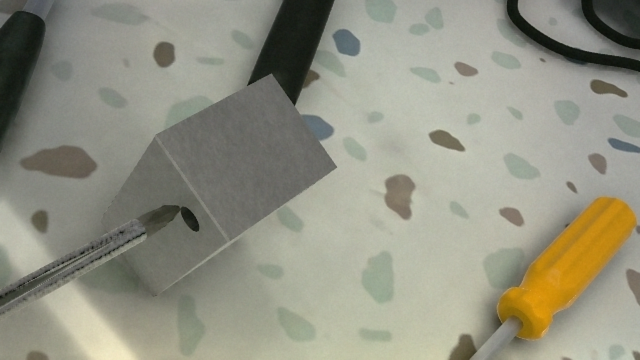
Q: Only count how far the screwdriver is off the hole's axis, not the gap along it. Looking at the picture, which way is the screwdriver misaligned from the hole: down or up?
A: Up
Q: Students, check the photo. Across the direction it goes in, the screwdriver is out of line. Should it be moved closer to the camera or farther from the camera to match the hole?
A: Farther
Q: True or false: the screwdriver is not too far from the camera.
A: True
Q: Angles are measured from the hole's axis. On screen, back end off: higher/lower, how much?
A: Higher, 2.7°
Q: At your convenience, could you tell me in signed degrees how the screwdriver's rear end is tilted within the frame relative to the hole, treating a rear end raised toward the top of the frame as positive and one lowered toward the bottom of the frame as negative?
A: +2.7°
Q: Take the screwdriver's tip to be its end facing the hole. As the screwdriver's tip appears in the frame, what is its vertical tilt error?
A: Tip tilted down
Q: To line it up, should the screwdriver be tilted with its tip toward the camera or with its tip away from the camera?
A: Tilt it 8.5° with its tip toward the camera.
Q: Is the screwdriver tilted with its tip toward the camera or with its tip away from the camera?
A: It's tilted 8.5° with its tip away from the camera.
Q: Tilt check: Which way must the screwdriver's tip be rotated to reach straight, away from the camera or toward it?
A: The tip must be rotated 8.5° toward the camera.
